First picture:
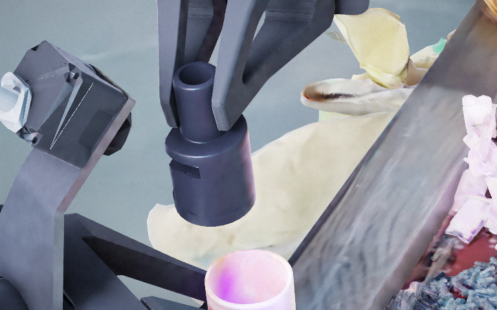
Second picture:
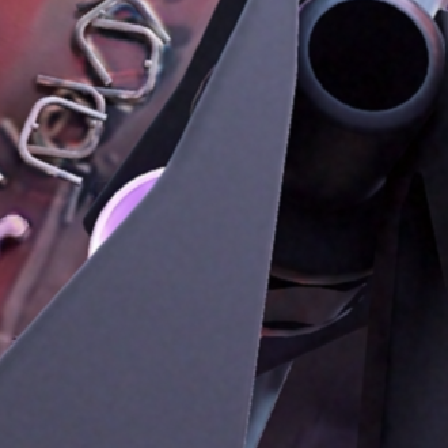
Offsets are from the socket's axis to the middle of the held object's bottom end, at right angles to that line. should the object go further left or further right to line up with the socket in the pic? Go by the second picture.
further left
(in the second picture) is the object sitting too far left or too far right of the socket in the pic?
too far right
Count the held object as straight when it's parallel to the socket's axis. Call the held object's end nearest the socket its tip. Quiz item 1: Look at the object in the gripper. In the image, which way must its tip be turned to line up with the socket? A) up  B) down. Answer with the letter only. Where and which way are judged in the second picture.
A
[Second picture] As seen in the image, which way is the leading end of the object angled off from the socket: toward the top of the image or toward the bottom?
bottom
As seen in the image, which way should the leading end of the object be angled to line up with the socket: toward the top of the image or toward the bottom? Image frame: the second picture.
top
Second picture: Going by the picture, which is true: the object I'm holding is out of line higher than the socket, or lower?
lower
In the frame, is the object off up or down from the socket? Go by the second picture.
down
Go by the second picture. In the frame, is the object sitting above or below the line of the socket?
Below
